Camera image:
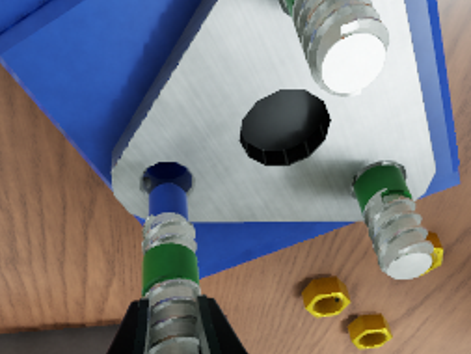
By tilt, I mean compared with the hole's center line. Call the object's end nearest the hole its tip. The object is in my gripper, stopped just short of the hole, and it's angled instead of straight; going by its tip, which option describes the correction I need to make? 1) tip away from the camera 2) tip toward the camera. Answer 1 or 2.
2
